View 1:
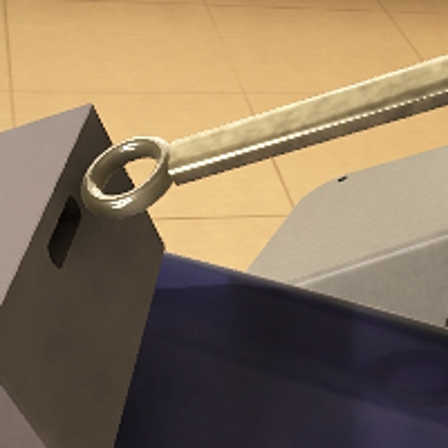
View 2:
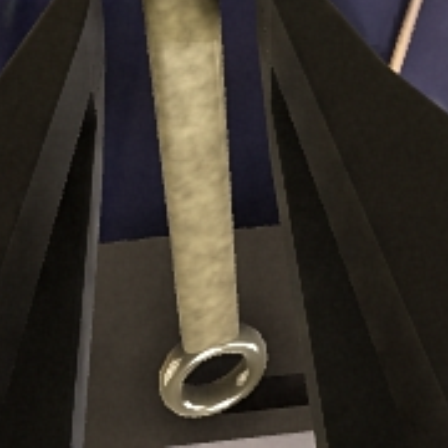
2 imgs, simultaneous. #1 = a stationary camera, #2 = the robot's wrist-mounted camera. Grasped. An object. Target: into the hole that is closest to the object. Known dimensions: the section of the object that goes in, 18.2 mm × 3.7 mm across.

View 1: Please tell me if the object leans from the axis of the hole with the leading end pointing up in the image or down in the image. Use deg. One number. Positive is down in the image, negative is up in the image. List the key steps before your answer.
Leading end at (82, 190)
50 mm back along its center line: (355, 107)
If it were straight, that would be at (355, 107)
The difference has a component of 1.0 px up in the image
At about 6.37 px/mm, that's 1.0 / 6.37 = 0.2 mm
Its tail end leans asin(0.2 / 50) = 0° that way
So: 0
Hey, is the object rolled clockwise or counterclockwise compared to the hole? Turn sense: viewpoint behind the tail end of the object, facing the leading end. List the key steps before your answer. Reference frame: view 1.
Across its leading end, its midline runs from (77, 183) to (88, 198)
Matched to the hole, that would run from (77, 181) to (87, 199)
So it's rolled about 13° counterclockwise
So: Counterclockwise
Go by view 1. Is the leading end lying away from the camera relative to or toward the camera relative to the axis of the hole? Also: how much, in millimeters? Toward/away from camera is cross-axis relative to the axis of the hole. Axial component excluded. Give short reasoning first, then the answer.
View 1: leading end at (82, 190), hole at (65, 230)
View 2: leading end at (216, 403), hole at (269, 392)
Let g be the gap along the axis, d the offset away from view 1's camera, and s the offset downward in view 1
s ≈ -5.5 mm
In view 1 it looks 5.1 mm out along the axis: 0.91 g + 0.41 d + 0.01 s = 5.1
In view 2 it looks -8.9 mm across the axis (right is positive): -0.92 d + 0.38 s = -8.9
Solving: g = 2.3 mm, d = 7.4 mm
So: Away, 7.4 mm
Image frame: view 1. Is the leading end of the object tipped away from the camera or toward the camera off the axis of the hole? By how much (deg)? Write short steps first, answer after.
If it were straight, the object would be seen about 67° from end-on
It's seen about 66° from end-on
Its tail end leans 67 - 66 = 1° toward the camera, so its leading end points away from the camera
So: Away, 1°
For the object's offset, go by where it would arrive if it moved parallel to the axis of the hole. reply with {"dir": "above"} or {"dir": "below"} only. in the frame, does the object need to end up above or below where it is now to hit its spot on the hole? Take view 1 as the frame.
{"dir": "below"}
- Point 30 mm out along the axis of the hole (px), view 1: (229, 182)
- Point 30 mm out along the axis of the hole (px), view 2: (259, 271)
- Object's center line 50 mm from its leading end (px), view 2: (198, 191)
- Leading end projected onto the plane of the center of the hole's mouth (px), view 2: (217, 412)
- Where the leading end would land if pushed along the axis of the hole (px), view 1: (70, 194)
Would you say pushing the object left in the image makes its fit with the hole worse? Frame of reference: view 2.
Yes
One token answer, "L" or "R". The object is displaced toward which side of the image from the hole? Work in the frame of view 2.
L
